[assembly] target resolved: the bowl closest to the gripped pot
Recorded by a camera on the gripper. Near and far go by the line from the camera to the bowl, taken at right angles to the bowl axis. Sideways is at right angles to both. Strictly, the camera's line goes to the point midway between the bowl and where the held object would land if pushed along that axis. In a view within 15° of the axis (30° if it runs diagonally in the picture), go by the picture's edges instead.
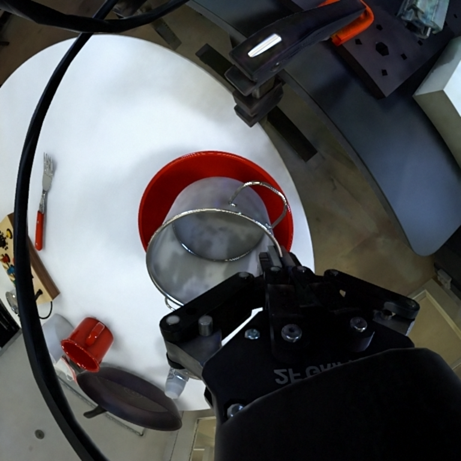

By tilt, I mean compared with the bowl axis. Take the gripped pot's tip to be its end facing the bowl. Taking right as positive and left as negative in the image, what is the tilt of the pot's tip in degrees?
-9°
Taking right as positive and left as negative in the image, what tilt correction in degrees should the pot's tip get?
9°
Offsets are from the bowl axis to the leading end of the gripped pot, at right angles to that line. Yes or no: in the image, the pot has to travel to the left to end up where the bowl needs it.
Yes
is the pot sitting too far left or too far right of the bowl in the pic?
too far right
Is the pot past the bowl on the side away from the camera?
No
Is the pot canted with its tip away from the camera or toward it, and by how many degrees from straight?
Tip toward the camera, 6°
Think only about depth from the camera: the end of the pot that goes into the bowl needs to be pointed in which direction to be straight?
Away from the camera
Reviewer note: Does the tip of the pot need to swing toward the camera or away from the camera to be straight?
The tip needs to swing 6° away from the camera.
